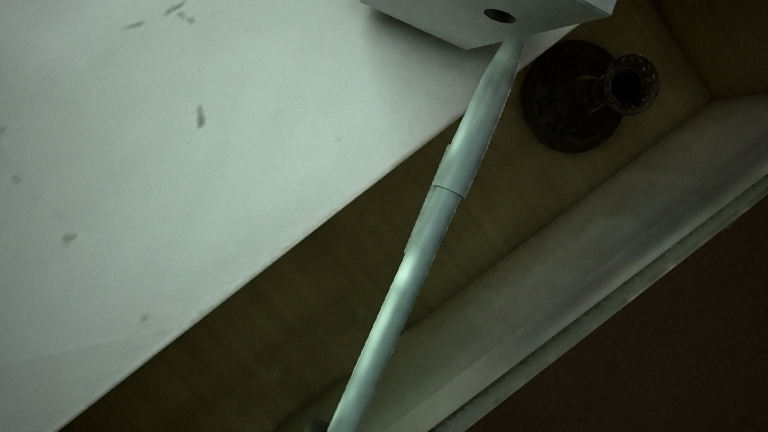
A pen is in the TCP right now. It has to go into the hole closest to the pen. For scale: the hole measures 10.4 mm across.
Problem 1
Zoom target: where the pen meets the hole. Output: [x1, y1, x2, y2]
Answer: [390, 0, 590, 200]
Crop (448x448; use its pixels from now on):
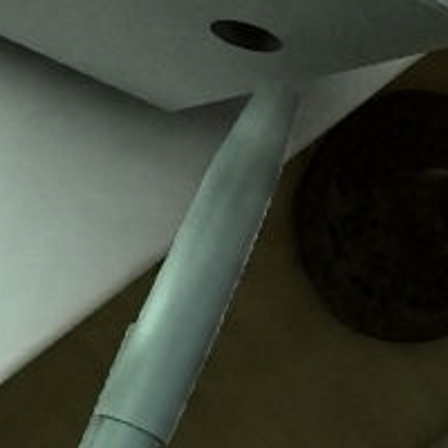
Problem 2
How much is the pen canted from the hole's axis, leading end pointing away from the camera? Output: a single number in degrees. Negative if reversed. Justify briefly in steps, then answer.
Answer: If it were straight, the pen would be seen about 73° from end-on
It's seen about 65° from end-on
Its back end leans 73 - 65 = 8° closer to the camera, so its leading end points farther from the camera
Answer: 8
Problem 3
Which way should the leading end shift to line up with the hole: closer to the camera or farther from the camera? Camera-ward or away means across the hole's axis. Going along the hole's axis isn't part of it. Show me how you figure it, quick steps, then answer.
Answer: Leading end at (280, 91), hole at (245, 36)
Gap along the axis ≈ 6.6 mm
Pushed straight in, it lands at (296, 44)
Its miss has a component of 6.5 px closer to the camera
Scale that way ≈ 2.51 px/mm
Offset = 6.5 / 2.51 = 2.6 mm
Answer: Farther
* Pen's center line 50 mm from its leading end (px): (132, 427)
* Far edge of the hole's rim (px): (242, 48)
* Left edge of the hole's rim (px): (209, 25)
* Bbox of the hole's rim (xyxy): [209, 19, 282, 52]
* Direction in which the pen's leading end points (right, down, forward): [0.41, -0.91, 0.08]
